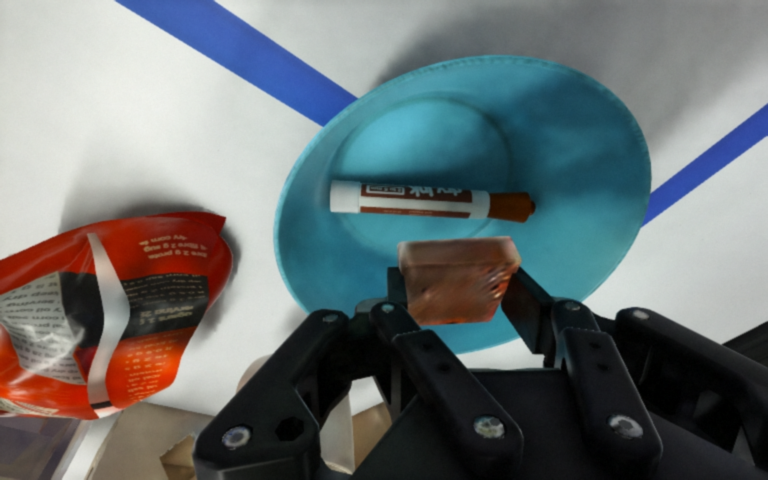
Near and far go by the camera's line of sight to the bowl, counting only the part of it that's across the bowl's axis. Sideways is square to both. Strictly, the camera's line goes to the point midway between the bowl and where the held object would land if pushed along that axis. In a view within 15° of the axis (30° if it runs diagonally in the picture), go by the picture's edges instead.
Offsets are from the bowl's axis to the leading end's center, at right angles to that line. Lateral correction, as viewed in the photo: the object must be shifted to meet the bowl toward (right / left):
Right
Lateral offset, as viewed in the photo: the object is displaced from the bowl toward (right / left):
Left
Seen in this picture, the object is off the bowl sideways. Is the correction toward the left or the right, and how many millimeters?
Toward the right, 7.2 mm
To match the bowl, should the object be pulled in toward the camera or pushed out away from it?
Pulled in
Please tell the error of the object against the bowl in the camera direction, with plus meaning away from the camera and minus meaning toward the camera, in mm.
+2.6 mm
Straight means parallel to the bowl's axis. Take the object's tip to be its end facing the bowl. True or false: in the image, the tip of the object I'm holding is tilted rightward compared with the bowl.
True
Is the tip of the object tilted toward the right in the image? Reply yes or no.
yes
